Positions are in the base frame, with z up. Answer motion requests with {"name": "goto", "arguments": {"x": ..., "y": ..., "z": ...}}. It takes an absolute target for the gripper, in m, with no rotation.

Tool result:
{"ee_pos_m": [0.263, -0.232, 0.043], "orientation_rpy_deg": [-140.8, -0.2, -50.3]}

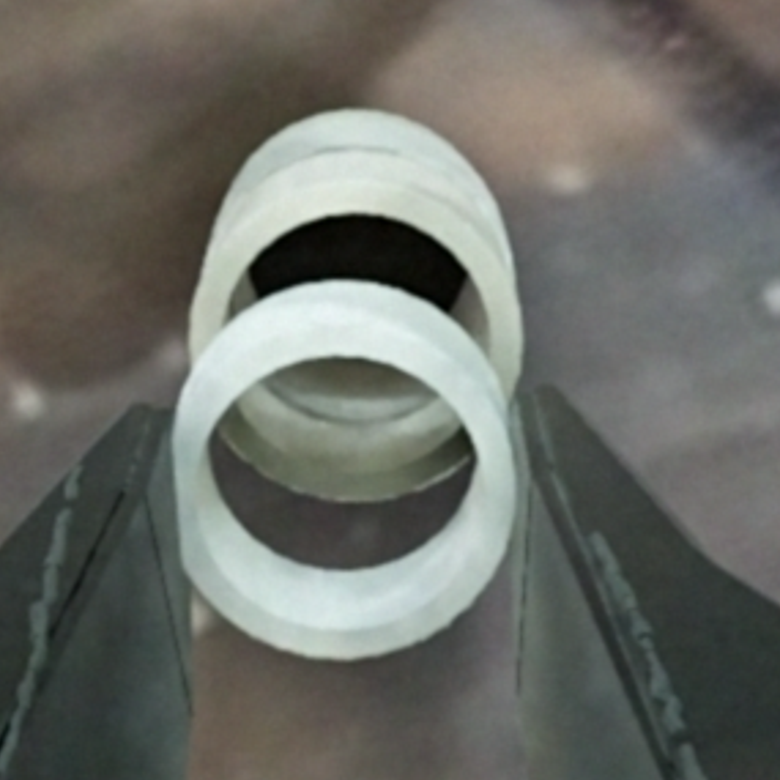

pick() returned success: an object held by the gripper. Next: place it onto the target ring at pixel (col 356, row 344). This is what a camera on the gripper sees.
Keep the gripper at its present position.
{"name": "goto", "arguments": {"x": 0.263, "y": -0.232, "z": 0.043}}

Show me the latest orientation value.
[-140.8, -0.2, -50.3]
